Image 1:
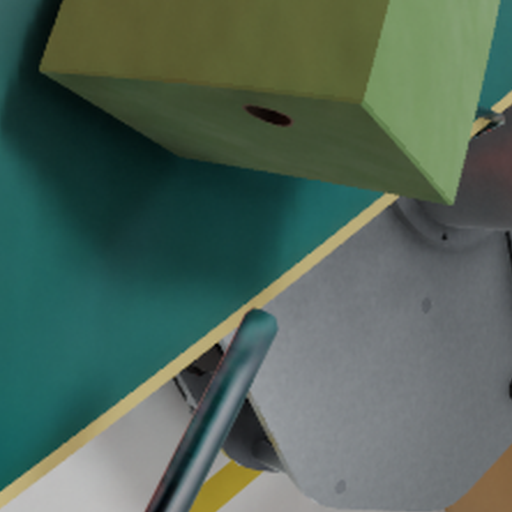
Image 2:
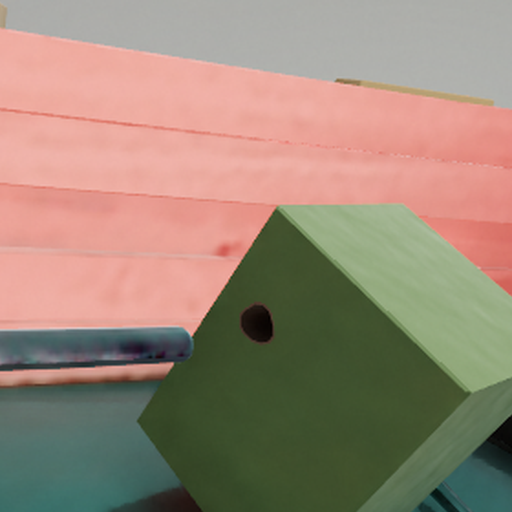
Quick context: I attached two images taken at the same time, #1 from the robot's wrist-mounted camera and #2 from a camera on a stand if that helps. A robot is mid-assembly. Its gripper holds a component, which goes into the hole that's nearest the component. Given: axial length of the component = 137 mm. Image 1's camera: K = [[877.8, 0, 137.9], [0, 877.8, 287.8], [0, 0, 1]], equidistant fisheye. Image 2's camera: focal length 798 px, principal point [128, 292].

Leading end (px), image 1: [265, 314]
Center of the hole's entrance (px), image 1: [267, 115]
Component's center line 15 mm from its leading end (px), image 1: [221, 406]
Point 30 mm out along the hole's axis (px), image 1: [208, 309]
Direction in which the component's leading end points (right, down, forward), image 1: [0.45, -0.88, 0.17]
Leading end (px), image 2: [186, 344]
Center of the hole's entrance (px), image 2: [256, 325]
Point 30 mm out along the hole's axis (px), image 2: [139, 346]
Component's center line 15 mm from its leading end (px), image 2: [101, 346]
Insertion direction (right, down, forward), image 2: [0.73, -0.08, 0.68]
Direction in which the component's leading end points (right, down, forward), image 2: [0.84, 0.01, 0.54]
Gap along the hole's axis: 28.0 mm
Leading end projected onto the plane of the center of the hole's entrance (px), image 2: [294, 323]
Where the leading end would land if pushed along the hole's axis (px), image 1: [318, 135]

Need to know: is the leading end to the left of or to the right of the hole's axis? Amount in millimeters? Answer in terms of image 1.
8.1 mm right

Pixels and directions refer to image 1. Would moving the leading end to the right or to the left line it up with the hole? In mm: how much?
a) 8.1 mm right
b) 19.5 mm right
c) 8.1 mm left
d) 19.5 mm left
c

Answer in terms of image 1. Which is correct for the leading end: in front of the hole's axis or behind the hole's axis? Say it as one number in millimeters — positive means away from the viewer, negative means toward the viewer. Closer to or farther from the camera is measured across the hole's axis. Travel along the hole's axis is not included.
2.1

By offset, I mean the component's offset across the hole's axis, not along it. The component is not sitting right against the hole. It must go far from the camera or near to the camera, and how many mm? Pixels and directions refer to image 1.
Near to the camera, by 2.1 mm.

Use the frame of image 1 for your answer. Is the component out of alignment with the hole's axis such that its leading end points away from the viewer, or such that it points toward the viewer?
Away

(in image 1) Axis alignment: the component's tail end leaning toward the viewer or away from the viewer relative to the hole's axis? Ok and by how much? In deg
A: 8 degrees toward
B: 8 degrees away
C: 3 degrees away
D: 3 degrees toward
A

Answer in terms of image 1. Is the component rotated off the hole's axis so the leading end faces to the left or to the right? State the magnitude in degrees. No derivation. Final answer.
9 degrees right

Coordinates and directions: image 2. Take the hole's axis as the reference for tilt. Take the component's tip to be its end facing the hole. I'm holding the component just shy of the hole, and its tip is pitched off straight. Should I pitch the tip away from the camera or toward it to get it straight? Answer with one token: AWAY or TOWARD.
AWAY

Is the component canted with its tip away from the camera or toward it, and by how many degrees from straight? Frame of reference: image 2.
Tip toward the camera, 10°

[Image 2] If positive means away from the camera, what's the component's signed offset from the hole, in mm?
-8.3 mm

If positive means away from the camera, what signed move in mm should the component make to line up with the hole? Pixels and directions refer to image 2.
+8.3 mm
